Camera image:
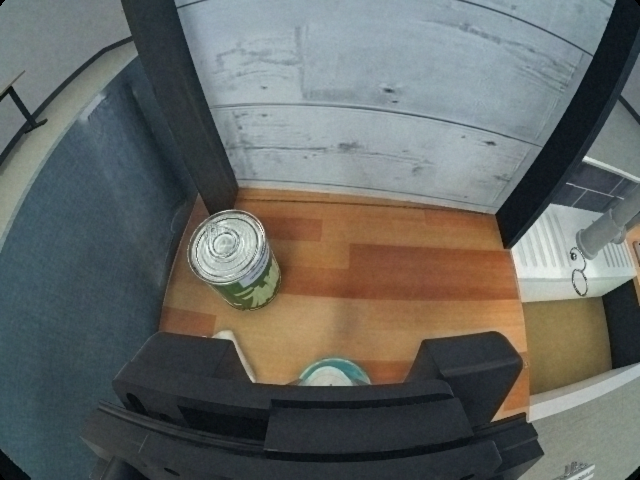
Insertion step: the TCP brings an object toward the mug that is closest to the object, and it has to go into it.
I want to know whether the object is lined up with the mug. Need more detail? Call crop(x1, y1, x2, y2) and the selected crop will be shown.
crop(240, 310, 390, 460)
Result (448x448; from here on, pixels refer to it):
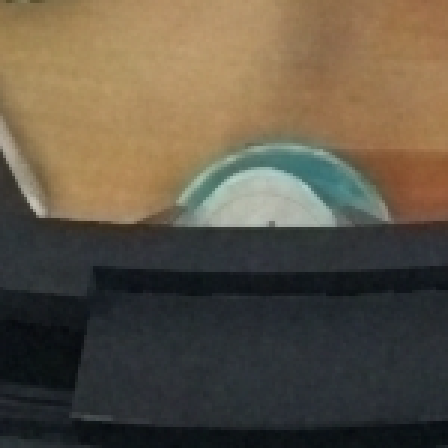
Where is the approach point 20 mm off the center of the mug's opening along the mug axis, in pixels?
[281, 262]
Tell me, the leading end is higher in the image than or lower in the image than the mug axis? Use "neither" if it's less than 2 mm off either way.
higher
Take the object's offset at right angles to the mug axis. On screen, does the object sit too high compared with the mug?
Yes
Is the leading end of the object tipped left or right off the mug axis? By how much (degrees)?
Hard to tell from this view: probably between 11.0° left and 69.0° right. A closer look or another angle would help.
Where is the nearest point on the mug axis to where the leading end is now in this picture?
[280, 257]
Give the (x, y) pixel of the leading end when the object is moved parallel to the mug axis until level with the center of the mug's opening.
[262, 225]
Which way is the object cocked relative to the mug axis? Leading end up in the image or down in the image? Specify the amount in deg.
Can't tell exactly from this view: probably between 39.0° up and 46.0° down. I'd look again from closer, or from another side.
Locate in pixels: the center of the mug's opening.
[280, 257]
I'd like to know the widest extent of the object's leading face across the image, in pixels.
121
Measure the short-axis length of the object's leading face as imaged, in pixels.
114
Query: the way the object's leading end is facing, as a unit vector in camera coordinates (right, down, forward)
[0.03, 0.41, 0.91]
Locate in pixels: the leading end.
[262, 225]
